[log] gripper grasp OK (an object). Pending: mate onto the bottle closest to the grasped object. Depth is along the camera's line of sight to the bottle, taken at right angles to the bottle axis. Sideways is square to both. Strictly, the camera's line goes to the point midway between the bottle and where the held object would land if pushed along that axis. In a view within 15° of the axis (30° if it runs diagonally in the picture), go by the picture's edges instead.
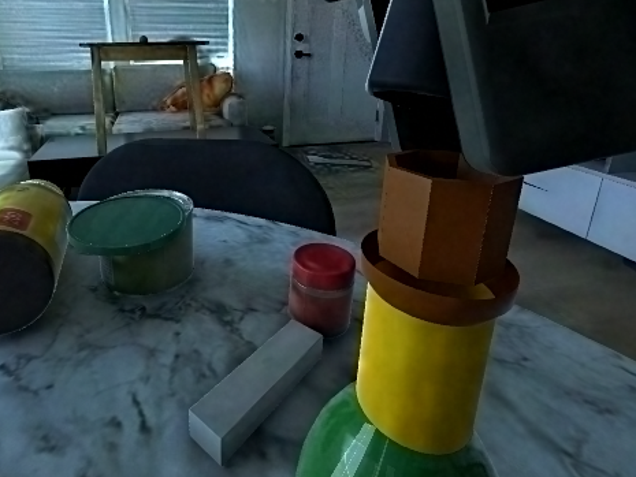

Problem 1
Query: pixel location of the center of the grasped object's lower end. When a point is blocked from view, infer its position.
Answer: (437, 107)
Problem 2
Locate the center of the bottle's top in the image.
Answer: (448, 164)
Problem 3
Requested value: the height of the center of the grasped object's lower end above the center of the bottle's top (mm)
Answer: 10.3 mm
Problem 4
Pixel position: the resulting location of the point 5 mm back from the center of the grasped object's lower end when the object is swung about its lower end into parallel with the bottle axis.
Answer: (441, 78)
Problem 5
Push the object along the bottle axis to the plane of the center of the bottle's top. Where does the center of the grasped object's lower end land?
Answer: (429, 162)
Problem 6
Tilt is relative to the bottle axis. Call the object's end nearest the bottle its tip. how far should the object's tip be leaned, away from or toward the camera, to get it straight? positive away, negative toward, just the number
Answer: +16°
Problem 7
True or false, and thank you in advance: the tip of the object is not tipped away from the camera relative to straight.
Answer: True
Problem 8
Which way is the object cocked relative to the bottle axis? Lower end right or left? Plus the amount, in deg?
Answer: Left, 8 deg
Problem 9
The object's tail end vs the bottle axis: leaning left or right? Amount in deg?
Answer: Right, 8 deg
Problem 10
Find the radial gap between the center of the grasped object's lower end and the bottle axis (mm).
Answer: 3.1 mm
